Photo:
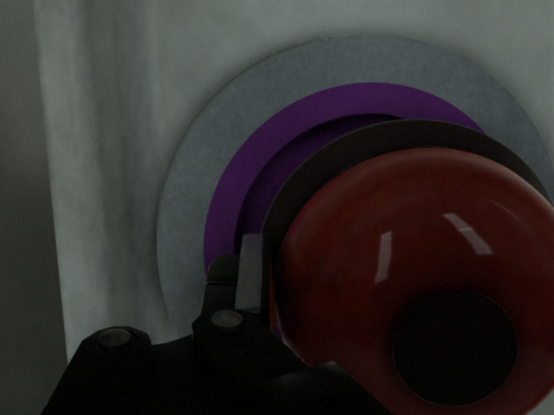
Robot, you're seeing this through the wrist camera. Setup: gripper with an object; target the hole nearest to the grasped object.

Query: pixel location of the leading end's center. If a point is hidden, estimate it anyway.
x=403, y=259
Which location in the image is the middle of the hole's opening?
x=365, y=245
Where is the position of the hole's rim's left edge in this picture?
x=233, y=248
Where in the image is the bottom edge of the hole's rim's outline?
x=360, y=369
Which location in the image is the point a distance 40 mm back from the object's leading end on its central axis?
x=445, y=344
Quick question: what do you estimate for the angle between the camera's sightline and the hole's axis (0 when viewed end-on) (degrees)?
24°
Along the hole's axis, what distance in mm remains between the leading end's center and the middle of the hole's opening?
23 mm
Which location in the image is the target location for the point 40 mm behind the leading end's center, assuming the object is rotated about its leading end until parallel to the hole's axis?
x=482, y=320
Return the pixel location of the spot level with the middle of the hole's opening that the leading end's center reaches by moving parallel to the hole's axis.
x=373, y=236
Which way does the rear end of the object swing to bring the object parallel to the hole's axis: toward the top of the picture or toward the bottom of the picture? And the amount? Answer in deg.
Up, 7°
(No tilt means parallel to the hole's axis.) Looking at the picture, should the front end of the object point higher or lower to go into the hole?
lower
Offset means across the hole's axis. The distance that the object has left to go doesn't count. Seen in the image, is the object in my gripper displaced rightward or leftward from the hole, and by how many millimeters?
Rightward, 2 mm
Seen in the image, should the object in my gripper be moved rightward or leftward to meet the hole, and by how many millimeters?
Leftward, 2 mm
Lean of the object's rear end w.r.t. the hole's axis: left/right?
Left
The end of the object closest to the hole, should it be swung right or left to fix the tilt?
It should be swung left.
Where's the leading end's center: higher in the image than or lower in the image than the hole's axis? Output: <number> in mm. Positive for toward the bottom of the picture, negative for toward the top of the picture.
-2
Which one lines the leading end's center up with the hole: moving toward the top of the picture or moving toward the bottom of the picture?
Down
